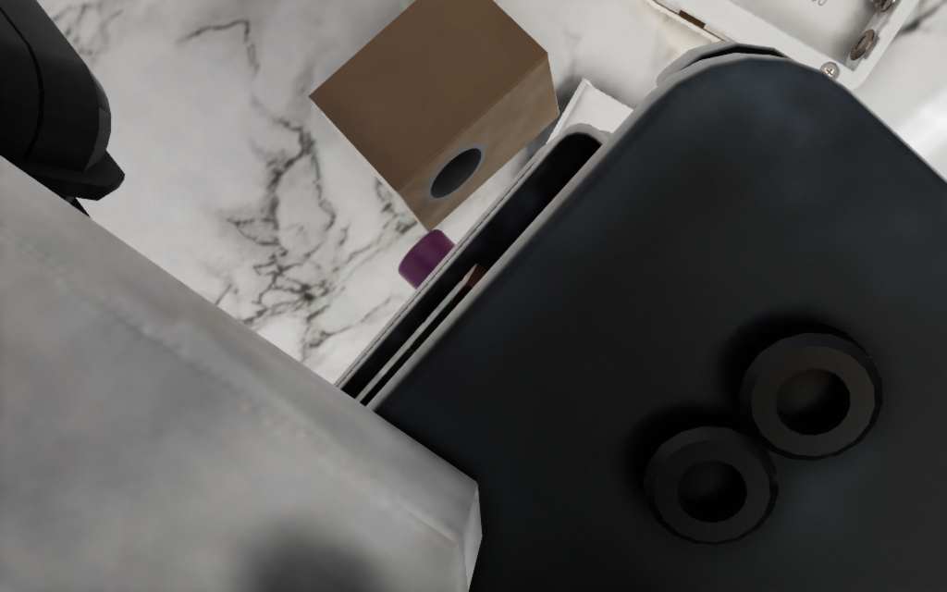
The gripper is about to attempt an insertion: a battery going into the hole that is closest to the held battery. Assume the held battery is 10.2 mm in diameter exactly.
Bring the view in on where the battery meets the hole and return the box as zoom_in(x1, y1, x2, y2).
zoom_in(220, 50, 580, 410)
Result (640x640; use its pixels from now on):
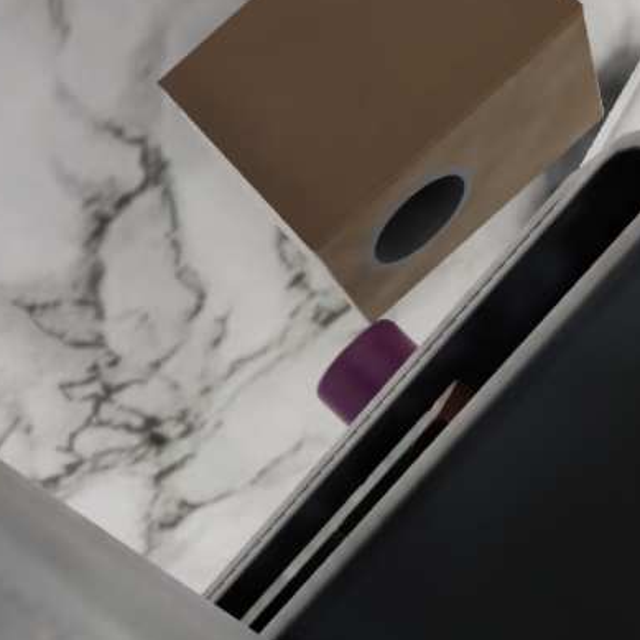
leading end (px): (348,353)
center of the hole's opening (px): (420,219)
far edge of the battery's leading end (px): (357,360)
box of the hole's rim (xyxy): [374, 175, 464, 262]
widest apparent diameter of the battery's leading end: 108 px
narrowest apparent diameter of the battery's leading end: 23 px
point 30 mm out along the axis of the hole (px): (625,434)
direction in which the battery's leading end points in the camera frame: [-0.72, -0.68, 0.13]
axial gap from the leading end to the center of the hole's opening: 7.4 mm
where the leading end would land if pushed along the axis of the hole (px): (299,300)
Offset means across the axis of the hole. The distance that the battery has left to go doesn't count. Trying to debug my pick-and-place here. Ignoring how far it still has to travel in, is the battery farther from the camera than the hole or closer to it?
Closer
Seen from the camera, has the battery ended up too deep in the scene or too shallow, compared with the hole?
Too shallow
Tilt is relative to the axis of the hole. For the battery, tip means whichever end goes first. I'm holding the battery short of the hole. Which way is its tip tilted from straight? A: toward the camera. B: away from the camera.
A
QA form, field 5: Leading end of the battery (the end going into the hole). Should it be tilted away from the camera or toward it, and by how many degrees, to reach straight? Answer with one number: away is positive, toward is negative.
9°
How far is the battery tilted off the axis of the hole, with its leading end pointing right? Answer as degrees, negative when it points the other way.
-4
